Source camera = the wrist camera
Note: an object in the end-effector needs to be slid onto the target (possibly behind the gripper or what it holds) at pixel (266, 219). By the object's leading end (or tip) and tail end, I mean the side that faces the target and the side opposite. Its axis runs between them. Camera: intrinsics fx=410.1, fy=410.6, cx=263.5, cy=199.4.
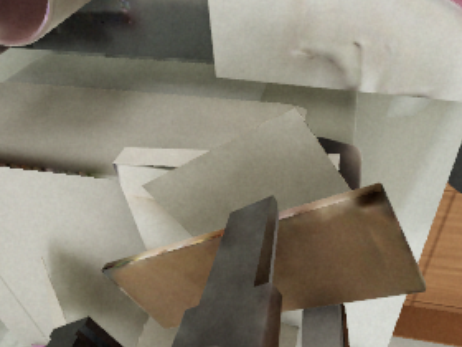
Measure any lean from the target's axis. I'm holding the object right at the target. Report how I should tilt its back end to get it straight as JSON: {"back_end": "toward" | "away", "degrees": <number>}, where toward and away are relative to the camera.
{"back_end": "away", "degrees": 3.3}
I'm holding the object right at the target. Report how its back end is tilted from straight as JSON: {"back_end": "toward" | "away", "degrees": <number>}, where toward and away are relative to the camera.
{"back_end": "toward", "degrees": 3.3}
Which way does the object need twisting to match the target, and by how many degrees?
Counterclockwise, 5.3°
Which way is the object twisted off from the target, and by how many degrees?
Clockwise, 5.3°
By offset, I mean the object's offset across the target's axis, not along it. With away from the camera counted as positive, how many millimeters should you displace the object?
9.9 mm
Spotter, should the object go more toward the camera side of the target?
No
